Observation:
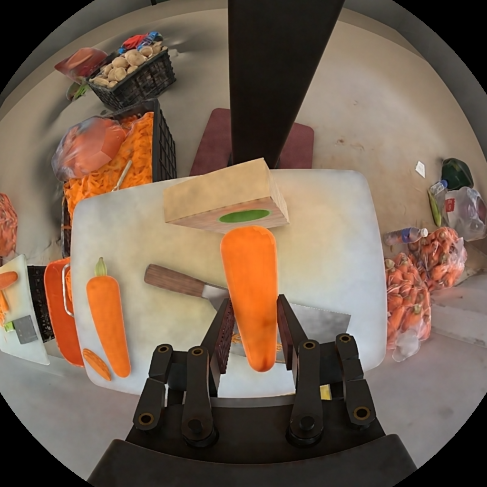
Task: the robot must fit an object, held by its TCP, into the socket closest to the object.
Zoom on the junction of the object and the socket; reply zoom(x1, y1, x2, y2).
zoom(130, 180, 400, 450)
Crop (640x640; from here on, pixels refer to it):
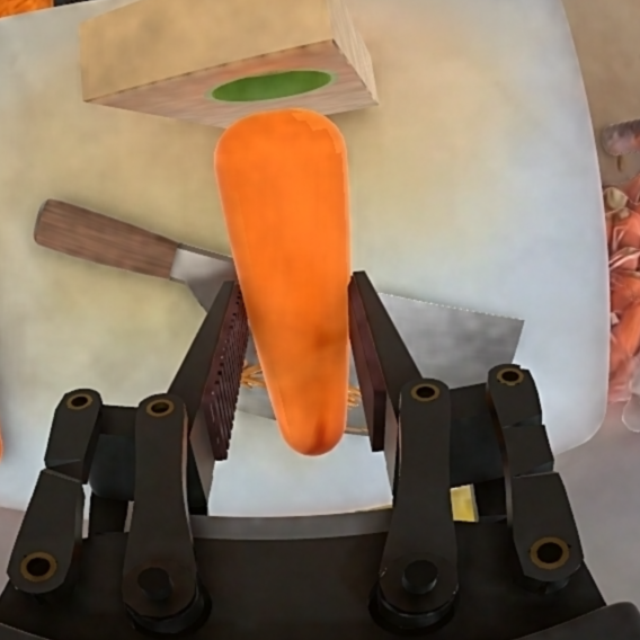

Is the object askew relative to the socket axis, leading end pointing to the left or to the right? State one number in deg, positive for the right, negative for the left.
1

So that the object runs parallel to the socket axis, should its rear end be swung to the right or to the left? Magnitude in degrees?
Right, 1°

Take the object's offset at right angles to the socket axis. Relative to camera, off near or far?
Near

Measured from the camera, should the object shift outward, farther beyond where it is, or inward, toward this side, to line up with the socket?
Outward

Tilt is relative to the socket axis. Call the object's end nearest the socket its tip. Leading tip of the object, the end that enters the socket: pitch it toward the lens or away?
Away

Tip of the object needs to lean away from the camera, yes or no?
Yes
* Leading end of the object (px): (274, 110)
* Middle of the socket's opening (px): (271, 87)
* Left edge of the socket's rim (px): (212, 96)
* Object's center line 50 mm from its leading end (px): (291, 251)
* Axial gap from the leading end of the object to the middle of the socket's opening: 10 mm
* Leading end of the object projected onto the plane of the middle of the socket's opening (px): (270, 82)
